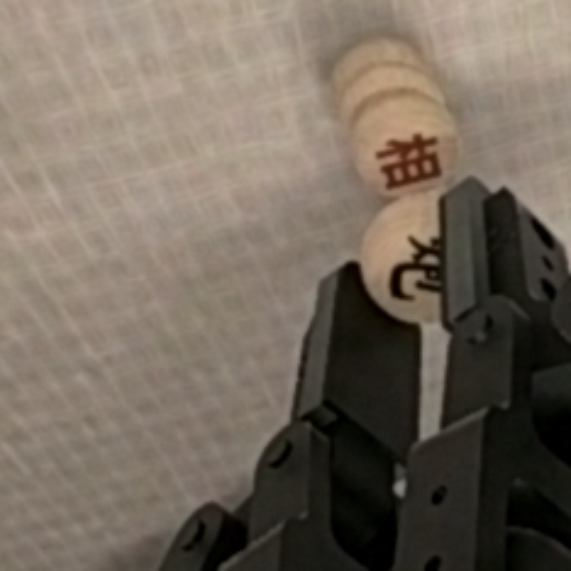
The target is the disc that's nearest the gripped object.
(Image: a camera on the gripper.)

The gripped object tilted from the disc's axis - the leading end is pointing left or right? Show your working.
Leading end at (429, 243)
10 mm back along its center line: (425, 273)
If it were straight, that would be at (438, 279)
The difference has a component of 11.2 px left
At about 5.47 px/mm, that's 11.2 / 5.47 = 2.0 mm
Its back end leans asin(2.0 / 10) = 12° that way, so its leading end points right
Answer: Right
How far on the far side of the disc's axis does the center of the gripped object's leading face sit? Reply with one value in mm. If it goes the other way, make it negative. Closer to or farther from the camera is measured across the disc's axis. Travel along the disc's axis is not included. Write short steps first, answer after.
Leading end at (429, 243), disc at (409, 159)
Gap along the axis ≈ 34.6 mm
Pushed straight on, it lands at (402, 135)
Its miss has a component of 25.4 px toward the camera
Scale that way ≈ 3.58 px/mm
Offset = 25.4 / 3.58 = 7.1 mm
Answer: -7.1
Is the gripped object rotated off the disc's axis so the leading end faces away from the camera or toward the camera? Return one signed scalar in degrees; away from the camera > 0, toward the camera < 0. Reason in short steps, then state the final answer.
Leading end at (429, 243)
10 mm back along its center line: (425, 273)
If it were straight, that would be at (438, 279)
The difference has a component of 8.2 px toward the camera
At about 3.85 px/mm, that's 8.2 / 3.85 = 2.1 mm
Its back end leans asin(2.1 / 10) = 12° that way, so its leading end points away from the camera
Answer: 12
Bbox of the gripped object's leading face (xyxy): [368, 190, 490, 293]
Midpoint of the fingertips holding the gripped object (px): (430, 280)
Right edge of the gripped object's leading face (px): (489, 234)
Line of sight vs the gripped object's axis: 33 degrees
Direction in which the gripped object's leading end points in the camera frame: [0.07, -0.47, 0.88]
